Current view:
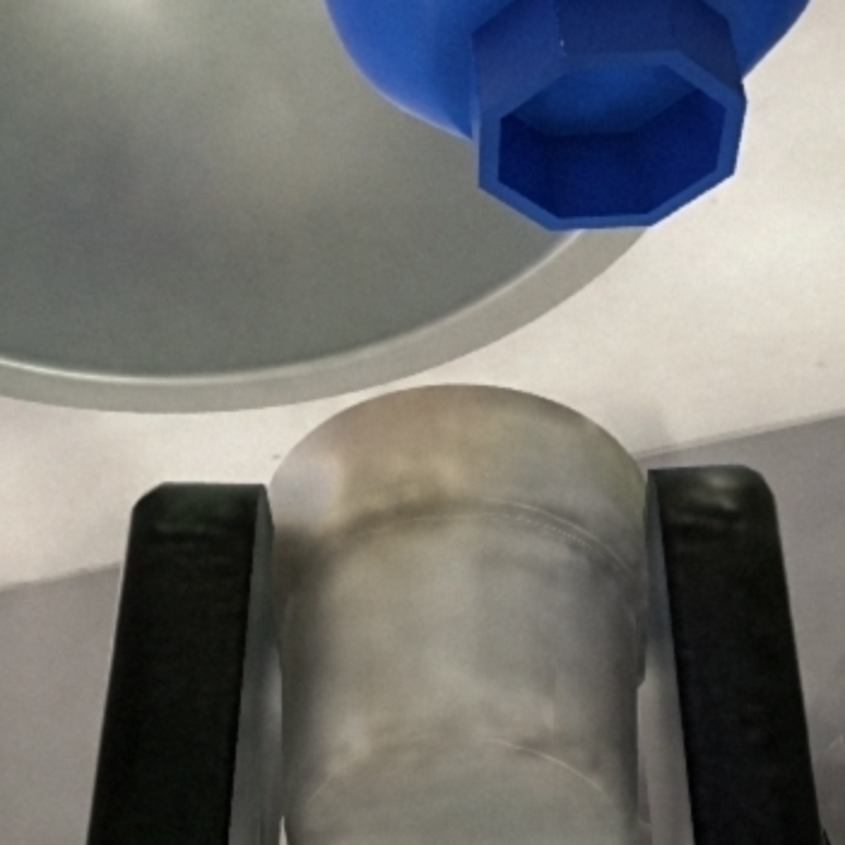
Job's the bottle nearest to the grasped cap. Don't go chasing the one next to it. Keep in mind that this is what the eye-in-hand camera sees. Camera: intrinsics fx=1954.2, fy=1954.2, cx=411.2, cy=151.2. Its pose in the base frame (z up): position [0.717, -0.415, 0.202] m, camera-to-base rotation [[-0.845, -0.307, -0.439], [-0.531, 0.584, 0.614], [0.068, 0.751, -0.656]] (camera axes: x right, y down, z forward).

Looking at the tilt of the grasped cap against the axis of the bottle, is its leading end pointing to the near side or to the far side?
far side

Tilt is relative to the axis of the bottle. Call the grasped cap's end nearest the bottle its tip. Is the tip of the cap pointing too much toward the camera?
No

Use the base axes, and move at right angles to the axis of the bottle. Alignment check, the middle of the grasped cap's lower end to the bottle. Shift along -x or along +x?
-x

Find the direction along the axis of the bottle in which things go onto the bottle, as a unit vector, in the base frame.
[0.00, 0.00, -1.00]

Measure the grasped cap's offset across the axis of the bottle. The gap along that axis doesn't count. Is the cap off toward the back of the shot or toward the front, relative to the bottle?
Toward the back

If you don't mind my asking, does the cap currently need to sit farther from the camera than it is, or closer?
closer

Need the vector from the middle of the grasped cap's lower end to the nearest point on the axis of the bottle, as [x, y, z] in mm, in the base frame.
[-7.8, -11.9, 0.0]

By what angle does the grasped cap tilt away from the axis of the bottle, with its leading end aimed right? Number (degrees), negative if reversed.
3

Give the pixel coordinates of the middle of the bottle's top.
x=611, y=146

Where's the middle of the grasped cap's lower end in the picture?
x=457, y=521

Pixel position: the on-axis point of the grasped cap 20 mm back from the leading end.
x=457, y=789

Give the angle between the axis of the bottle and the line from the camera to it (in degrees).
50°

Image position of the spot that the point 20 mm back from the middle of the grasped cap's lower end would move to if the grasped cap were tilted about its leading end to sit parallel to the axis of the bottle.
x=487, y=830

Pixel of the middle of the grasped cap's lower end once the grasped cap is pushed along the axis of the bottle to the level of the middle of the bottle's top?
x=427, y=209
